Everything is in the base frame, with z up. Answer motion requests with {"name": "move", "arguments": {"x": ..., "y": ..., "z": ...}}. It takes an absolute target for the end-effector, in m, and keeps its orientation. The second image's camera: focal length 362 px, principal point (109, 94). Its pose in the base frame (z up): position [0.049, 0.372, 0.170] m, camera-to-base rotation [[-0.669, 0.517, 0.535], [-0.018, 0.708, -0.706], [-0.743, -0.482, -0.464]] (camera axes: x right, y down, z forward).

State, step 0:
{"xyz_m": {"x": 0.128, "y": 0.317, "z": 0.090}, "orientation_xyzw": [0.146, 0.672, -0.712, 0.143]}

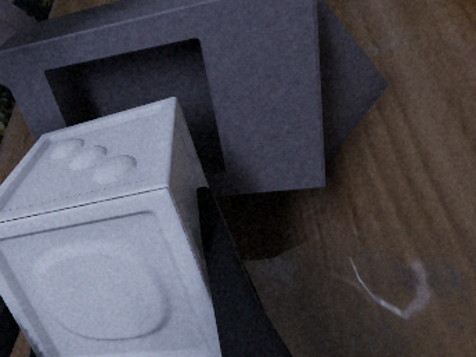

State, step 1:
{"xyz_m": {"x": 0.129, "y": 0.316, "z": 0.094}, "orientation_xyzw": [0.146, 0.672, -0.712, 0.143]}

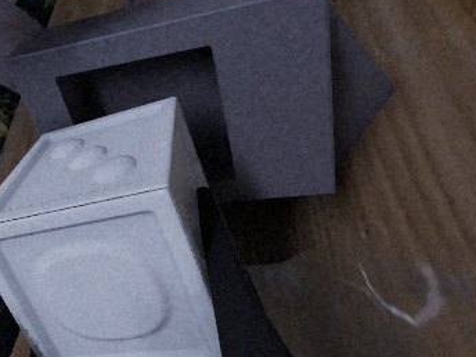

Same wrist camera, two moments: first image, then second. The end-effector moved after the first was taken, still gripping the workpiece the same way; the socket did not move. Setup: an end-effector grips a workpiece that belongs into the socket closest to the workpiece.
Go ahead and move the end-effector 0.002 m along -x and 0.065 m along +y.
{"name": "move", "arguments": {"x": 0.127, "y": 0.381, "z": 0.094}}
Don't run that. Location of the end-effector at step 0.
{"x": 0.128, "y": 0.317, "z": 0.090}
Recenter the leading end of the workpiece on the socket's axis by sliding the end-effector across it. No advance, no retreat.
{"name": "move", "arguments": {"x": 0.112, "y": 0.312, "z": 0.103}}
